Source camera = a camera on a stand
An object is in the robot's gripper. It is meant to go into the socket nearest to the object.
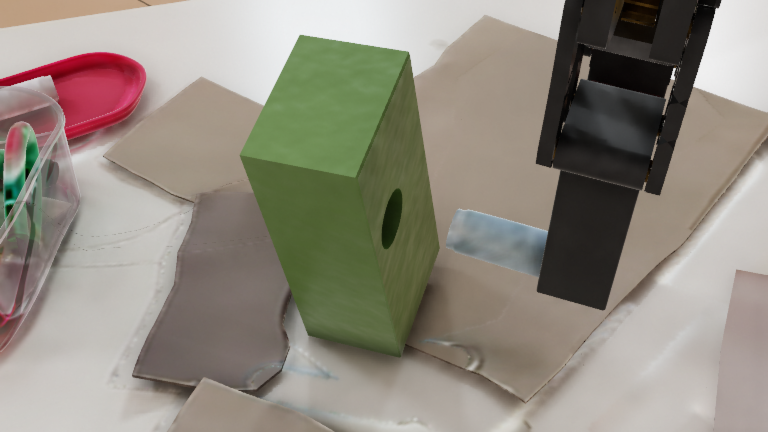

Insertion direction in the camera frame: [-0.94, -0.19, 0.28]
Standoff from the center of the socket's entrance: 22 mm
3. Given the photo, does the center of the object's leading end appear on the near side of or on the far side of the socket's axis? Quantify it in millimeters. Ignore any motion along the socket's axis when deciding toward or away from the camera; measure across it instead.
1 mm to the near side
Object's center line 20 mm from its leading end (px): [507, 244]
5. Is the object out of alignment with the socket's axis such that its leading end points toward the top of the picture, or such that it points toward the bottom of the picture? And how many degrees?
4° up
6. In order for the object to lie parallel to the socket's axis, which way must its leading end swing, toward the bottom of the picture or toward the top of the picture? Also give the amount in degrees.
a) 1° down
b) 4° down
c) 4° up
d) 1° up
b
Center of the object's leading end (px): [451, 227]
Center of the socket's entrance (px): [392, 218]
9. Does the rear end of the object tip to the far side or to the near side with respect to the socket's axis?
Far side
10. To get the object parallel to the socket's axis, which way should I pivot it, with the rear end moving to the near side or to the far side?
Near side
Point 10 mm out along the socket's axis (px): [419, 224]
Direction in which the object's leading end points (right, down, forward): [-0.94, -0.27, 0.21]
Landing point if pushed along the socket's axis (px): [391, 215]
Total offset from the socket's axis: 2 mm
